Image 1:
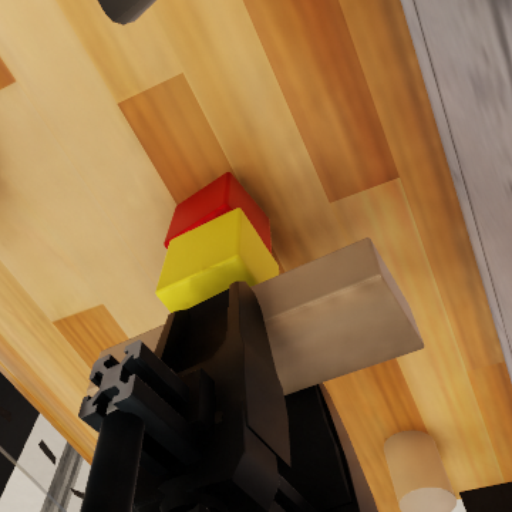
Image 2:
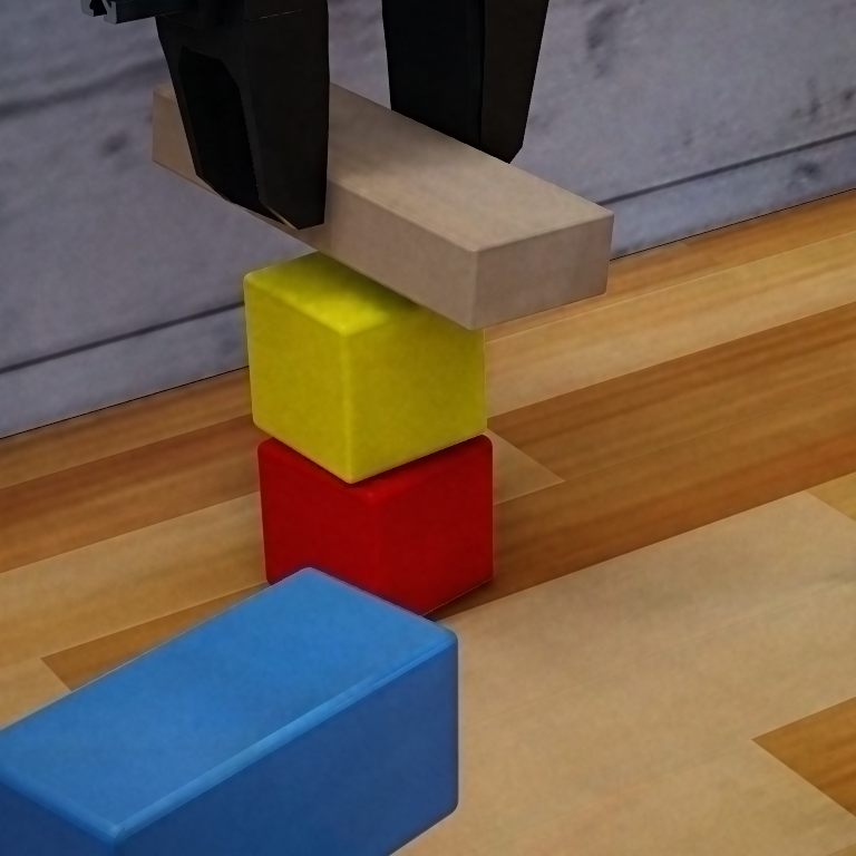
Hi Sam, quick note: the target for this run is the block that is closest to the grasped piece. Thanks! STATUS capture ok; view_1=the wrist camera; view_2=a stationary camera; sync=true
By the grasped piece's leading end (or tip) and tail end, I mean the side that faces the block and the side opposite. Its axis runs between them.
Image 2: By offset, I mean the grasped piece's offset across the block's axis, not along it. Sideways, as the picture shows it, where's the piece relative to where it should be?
Too far right
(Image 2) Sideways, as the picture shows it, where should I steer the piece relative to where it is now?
Further left
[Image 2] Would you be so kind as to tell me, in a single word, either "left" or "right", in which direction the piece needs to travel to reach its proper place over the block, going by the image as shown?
left
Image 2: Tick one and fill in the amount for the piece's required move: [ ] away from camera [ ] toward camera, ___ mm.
Toward camera, 9 mm
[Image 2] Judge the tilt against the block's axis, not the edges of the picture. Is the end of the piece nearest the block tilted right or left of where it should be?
left
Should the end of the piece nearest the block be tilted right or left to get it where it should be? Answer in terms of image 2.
right
